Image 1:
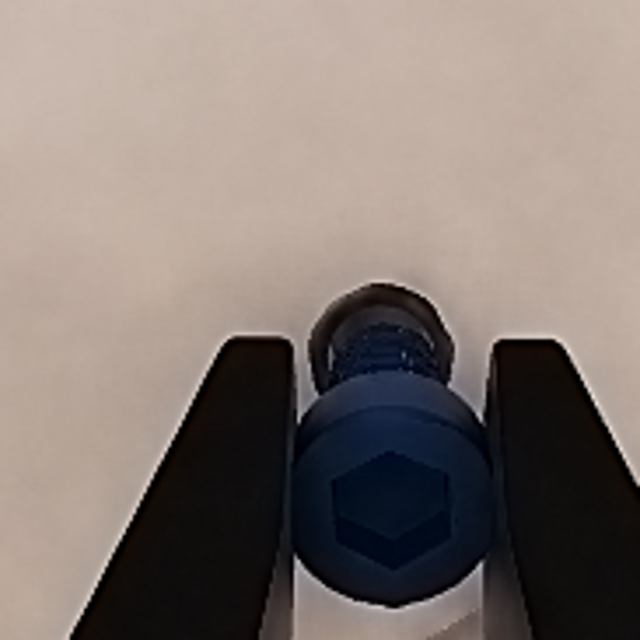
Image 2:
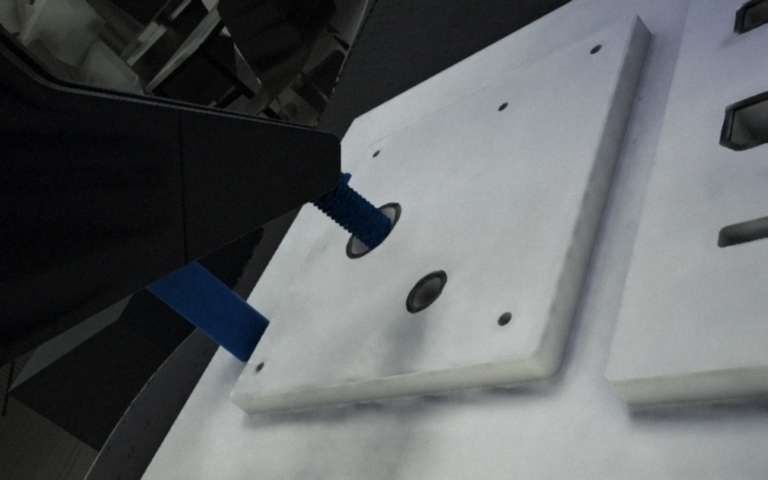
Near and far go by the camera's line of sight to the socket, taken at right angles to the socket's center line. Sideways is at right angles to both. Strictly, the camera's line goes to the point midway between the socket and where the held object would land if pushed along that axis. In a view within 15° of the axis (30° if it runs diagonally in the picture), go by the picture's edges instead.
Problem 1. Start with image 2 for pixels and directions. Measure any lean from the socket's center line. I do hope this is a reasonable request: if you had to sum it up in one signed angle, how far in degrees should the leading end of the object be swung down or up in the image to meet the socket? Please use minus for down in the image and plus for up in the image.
-5°
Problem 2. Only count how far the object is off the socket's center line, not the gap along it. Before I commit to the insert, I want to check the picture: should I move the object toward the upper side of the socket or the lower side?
Move it toward the lower side in the picture.
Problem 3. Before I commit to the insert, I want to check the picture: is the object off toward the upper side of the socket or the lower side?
It's off toward the upper side in the picture.
